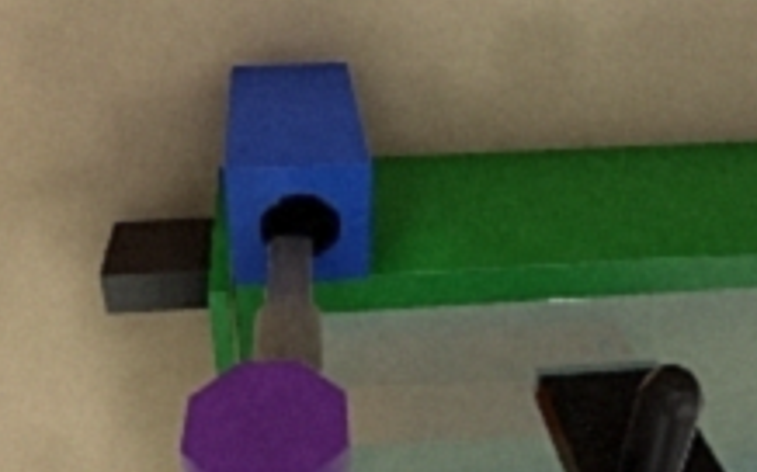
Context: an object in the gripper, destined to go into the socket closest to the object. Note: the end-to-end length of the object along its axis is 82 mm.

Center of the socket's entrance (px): (300, 227)

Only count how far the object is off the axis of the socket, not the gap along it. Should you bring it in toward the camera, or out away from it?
In toward the camera

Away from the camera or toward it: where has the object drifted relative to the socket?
Away from it
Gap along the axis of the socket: 2.4 mm

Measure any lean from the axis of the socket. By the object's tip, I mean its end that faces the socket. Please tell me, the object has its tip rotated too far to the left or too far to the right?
Too far to the right.
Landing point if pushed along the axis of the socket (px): (290, 239)
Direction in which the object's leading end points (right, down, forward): [-0.05, -0.51, 0.86]
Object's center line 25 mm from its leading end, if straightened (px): (296, 335)
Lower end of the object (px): (291, 246)
